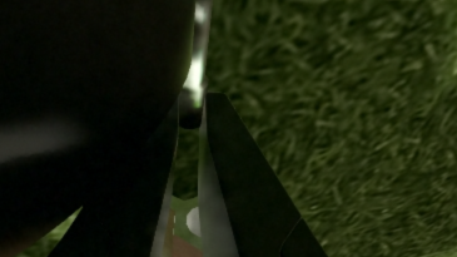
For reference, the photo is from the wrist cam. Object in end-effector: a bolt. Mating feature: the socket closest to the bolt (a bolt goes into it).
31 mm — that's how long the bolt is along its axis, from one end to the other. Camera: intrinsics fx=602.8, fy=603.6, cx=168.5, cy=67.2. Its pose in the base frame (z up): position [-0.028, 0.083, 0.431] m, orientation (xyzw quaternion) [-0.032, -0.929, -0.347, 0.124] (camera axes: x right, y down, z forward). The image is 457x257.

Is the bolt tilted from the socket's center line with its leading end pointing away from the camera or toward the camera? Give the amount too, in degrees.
away, 1°
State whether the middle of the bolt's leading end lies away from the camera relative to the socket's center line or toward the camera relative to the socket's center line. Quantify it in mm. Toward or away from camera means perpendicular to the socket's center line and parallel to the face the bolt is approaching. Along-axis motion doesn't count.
away, 3.0 mm
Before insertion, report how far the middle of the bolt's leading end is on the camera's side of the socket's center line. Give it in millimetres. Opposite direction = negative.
-3.0
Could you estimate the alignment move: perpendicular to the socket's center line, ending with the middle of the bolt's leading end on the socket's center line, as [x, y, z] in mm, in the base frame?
[-3.9, 0.0, 4.6]
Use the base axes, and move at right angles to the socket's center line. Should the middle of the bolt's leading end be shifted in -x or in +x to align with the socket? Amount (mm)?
-x, 3.9 mm
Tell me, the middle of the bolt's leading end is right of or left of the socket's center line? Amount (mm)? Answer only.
left, 5.3 mm
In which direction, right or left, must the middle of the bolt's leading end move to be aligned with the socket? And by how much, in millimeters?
right, 5.3 mm
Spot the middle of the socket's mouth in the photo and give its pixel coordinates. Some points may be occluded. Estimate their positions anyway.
(205, 221)
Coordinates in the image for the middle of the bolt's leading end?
(189, 118)
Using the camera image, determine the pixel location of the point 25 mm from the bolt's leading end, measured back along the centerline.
(198, 16)
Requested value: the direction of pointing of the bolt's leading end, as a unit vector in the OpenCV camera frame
[-0.04, 0.75, 0.67]
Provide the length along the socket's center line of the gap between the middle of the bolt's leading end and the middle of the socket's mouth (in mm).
29.3 mm
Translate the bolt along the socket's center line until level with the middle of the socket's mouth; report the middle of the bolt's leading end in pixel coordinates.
(183, 208)
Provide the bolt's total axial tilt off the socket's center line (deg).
1°
